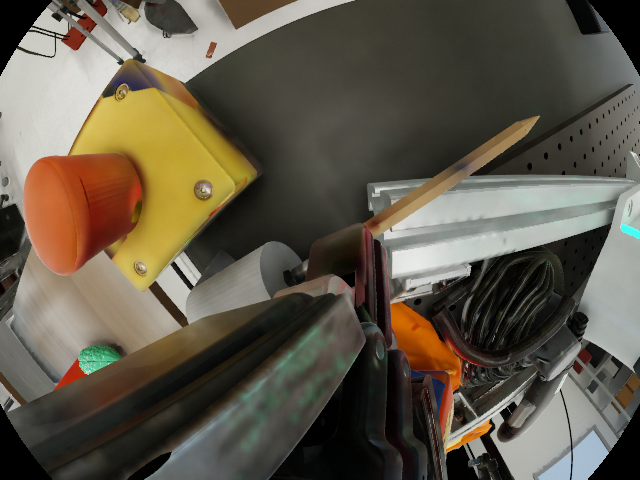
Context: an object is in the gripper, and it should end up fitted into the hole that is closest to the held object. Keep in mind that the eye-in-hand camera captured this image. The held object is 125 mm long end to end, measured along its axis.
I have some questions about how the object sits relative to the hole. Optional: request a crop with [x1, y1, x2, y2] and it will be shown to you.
[240, 230, 340, 330]
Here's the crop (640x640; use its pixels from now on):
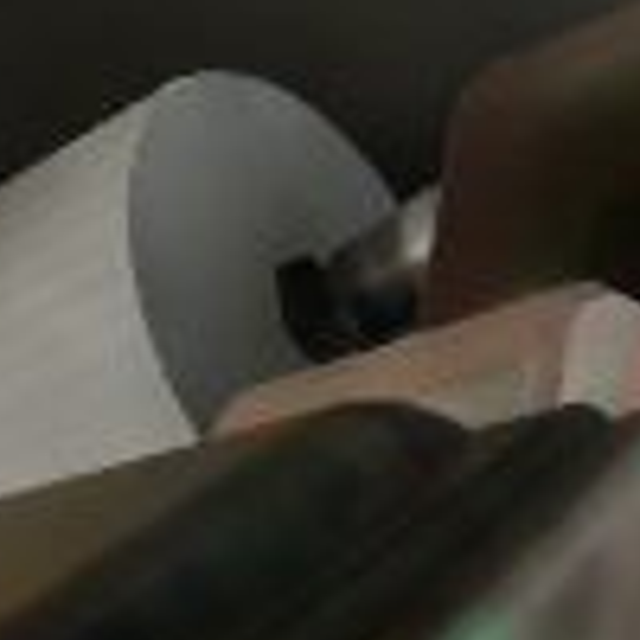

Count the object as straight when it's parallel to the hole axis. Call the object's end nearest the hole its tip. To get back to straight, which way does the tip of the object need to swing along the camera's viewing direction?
Away from the camera

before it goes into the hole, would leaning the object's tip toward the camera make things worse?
yes

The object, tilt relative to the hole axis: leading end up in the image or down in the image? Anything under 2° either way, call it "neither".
down

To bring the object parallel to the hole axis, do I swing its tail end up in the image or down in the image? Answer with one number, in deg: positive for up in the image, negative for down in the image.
-6

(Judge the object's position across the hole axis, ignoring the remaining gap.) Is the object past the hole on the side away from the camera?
Yes

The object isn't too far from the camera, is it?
Yes, it is.

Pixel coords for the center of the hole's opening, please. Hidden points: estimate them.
(318, 314)

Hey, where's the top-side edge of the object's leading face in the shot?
(325, 254)

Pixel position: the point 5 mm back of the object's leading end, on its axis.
(420, 261)

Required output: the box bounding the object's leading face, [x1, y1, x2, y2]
[319, 254, 388, 352]

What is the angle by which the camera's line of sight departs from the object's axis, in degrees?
67°

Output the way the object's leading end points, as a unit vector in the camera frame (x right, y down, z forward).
[-0.81, 0.53, 0.23]

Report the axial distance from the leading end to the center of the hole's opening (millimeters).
1 mm

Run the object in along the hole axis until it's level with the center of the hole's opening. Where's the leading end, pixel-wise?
(335, 311)

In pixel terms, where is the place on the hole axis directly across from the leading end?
(338, 305)
